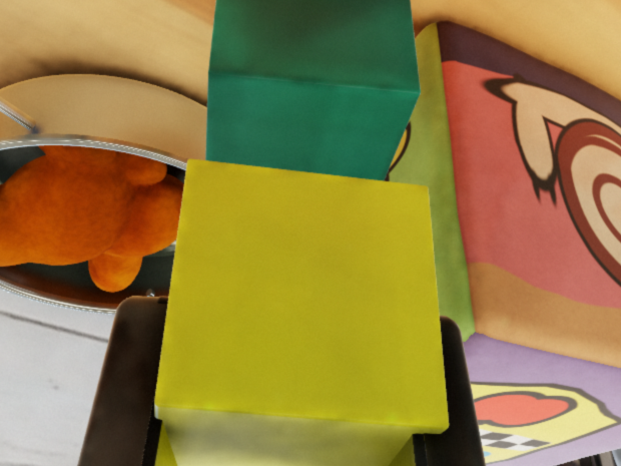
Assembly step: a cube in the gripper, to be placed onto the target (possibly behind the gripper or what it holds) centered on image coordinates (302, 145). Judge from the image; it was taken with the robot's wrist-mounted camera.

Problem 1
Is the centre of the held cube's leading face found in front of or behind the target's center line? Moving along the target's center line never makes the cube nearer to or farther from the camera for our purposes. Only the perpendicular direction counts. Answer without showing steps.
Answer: In front

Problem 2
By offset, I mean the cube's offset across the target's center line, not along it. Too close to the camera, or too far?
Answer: Too close.

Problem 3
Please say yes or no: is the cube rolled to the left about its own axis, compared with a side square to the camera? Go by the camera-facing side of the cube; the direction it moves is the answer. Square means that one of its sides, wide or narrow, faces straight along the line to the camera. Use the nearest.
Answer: No

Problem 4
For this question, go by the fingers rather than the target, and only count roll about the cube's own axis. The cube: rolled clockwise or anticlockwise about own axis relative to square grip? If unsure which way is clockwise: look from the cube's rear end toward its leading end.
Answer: Clockwise

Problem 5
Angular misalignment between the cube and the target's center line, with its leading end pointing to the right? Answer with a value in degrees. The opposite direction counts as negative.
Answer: +0.9

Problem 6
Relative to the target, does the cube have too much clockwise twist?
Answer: Yes.

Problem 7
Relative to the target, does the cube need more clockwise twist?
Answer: No.

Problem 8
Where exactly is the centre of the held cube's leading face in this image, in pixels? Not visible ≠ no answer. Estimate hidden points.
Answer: (290, 232)

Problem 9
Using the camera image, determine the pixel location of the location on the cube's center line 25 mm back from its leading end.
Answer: (283, 421)

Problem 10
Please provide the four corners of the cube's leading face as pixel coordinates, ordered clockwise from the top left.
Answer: (187, 157), (429, 186), (368, 288), (180, 269)

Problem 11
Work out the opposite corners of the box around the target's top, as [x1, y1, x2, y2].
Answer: [203, 71, 423, 204]

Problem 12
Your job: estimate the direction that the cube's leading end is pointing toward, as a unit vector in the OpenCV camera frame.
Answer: [0.04, -0.84, 0.54]

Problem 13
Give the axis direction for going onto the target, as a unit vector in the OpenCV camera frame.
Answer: [0.02, -0.84, 0.55]

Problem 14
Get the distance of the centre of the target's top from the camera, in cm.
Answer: 10.8 cm

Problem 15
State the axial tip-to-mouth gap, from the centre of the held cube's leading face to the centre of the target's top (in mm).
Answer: 17 mm

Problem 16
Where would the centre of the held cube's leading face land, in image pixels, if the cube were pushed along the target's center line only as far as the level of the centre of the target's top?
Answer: (292, 131)
